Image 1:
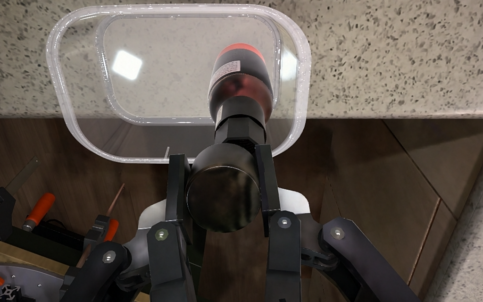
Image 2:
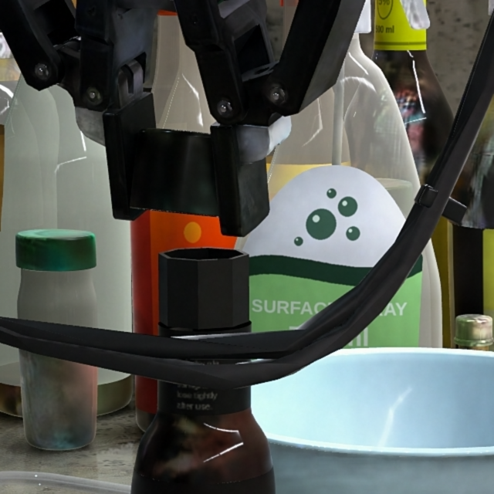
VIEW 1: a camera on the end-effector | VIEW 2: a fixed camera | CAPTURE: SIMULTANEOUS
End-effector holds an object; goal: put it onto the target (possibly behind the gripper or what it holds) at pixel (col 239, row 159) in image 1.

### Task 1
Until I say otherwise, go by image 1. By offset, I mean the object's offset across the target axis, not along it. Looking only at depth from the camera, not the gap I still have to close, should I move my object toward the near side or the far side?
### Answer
Toward the near side.

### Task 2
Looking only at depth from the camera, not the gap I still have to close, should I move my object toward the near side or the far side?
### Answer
Toward the near side.

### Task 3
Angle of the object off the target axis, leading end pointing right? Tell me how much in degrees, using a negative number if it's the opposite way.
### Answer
-1

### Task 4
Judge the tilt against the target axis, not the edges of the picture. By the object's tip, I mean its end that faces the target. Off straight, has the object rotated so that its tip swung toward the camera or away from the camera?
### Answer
Away from the camera

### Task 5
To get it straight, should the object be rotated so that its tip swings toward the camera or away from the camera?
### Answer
Toward the camera

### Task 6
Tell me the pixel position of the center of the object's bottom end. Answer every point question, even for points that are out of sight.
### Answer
(225, 175)

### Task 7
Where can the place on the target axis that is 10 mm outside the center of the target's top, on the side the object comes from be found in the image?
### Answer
(239, 170)

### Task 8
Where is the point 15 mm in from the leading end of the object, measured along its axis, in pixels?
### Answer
(224, 189)

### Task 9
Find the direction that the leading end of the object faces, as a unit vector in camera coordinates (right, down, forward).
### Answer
[-0.02, -0.37, 0.93]

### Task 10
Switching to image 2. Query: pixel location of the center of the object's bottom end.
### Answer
(182, 213)

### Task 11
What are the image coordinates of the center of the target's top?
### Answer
(203, 253)

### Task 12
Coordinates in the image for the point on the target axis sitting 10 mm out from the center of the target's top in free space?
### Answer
(203, 222)

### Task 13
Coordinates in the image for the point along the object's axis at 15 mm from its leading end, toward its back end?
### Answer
(187, 167)

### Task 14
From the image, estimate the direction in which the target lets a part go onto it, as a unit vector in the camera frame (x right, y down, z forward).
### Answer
[0.00, 0.99, 0.15]

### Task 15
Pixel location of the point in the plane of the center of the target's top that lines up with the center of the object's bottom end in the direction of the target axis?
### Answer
(183, 252)

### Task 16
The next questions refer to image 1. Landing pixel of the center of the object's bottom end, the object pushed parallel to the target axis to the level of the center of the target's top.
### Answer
(226, 161)

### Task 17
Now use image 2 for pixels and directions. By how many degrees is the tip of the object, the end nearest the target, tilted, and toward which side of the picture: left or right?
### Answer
7° to the left

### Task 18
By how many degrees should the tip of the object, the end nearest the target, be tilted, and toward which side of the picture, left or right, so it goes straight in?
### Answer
7° to the right
